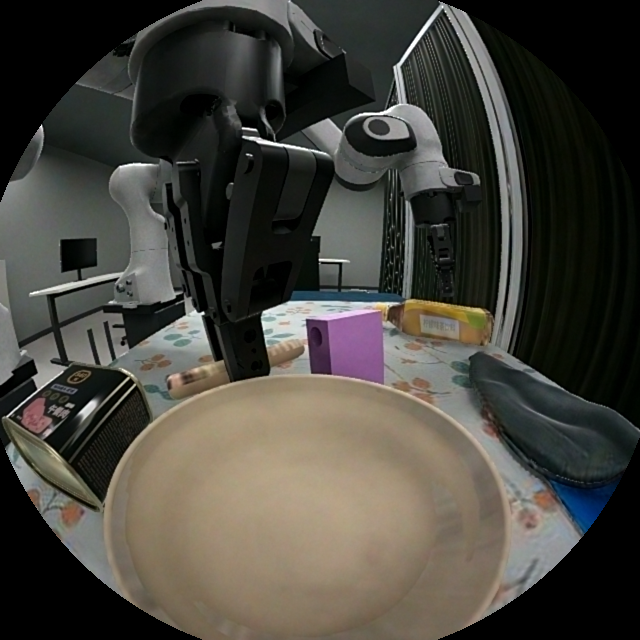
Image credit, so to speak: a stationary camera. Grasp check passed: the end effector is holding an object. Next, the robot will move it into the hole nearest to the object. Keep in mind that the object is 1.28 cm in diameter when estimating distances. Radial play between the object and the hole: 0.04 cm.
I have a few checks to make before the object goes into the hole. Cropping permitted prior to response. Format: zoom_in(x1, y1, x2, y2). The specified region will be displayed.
zoom_in(230, 290, 330, 390)
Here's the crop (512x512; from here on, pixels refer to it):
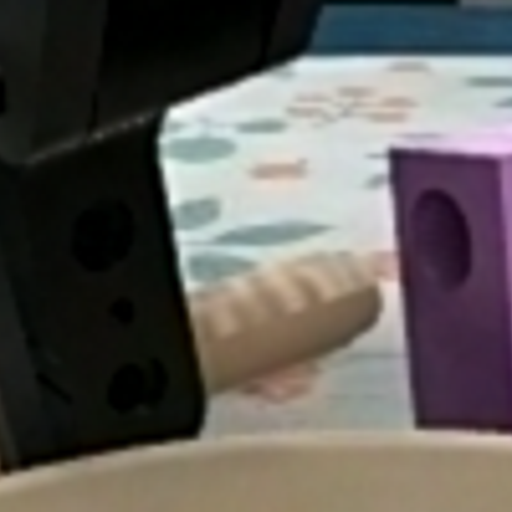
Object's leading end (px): (358, 289)
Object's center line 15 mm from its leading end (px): (265, 321)
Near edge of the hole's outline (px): (470, 232)
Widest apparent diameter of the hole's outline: 106 px
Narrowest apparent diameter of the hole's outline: 58 px
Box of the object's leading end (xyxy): [331, 248, 387, 330]
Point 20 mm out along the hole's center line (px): (302, 270)
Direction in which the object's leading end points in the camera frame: [0.70, -0.19, 0.69]
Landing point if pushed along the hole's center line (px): (416, 276)
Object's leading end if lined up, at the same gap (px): (381, 253)
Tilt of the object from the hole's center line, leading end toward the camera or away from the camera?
Away
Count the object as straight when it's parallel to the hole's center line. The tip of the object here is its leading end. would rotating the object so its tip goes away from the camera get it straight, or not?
no
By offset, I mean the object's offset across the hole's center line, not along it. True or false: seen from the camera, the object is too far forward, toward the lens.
False
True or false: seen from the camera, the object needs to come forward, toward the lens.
True
